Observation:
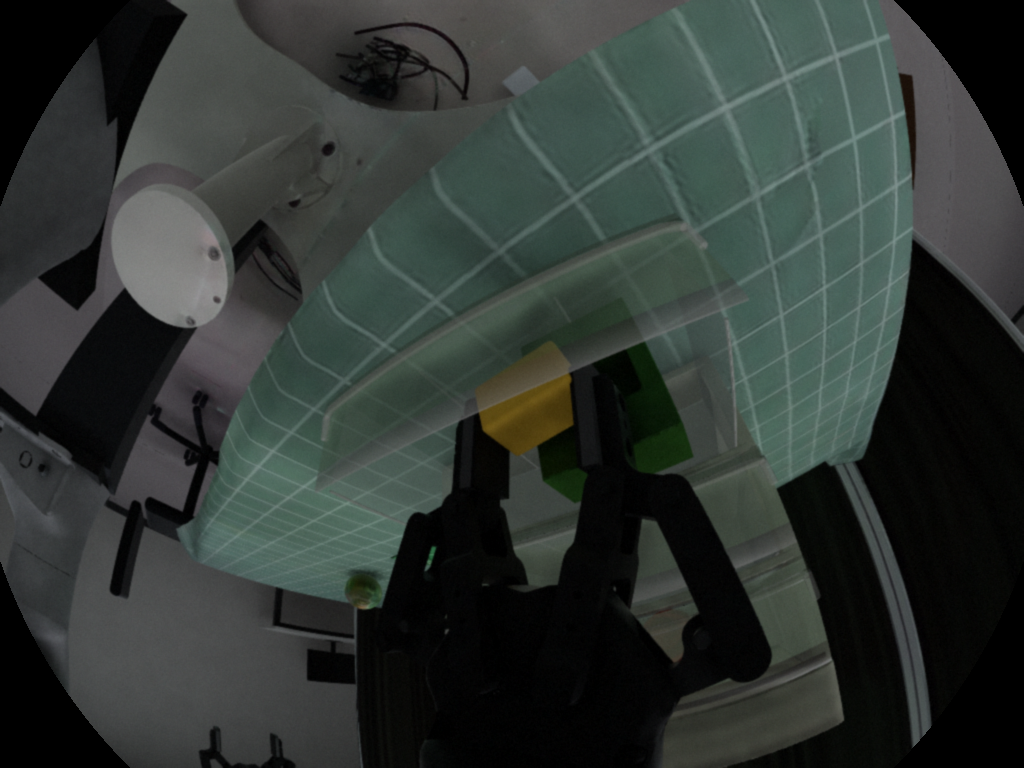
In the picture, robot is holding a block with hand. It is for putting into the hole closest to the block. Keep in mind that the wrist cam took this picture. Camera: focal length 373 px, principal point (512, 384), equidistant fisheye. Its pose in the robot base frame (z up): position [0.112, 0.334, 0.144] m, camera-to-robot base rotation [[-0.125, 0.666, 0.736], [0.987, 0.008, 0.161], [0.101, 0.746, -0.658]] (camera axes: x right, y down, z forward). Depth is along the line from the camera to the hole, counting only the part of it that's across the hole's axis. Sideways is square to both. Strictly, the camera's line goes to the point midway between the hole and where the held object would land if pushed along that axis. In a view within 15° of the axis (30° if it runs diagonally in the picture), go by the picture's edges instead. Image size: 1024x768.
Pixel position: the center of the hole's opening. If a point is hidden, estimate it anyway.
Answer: (592, 385)

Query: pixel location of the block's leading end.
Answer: (548, 415)

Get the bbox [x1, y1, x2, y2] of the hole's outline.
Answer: [548, 346, 643, 426]

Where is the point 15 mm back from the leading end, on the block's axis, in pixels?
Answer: (529, 396)

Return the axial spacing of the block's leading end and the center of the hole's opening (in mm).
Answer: 4.4 mm

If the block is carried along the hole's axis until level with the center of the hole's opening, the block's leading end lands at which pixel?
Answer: (553, 420)

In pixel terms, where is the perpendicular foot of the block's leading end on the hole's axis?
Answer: (588, 379)

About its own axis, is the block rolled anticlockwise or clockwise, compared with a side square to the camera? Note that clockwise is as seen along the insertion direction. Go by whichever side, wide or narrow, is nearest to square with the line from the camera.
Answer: clockwise

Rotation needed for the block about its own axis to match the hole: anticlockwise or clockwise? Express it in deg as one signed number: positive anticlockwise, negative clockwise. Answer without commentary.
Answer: -8

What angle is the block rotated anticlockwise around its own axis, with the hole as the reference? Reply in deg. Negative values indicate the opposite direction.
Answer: 8

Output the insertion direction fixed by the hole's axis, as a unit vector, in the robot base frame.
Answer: [0.78, 0.63, 0.00]

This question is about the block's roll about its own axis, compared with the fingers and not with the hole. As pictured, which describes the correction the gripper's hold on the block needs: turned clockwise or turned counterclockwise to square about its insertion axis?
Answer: It needs to be turned clockwise.

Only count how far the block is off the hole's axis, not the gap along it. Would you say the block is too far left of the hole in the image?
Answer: Yes

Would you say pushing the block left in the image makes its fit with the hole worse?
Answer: Yes

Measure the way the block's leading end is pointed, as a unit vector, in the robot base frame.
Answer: [0.77, 0.64, 0.01]

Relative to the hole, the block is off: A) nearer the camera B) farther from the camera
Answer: A

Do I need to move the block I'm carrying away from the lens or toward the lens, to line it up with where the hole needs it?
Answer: I need to move it away from the lens.
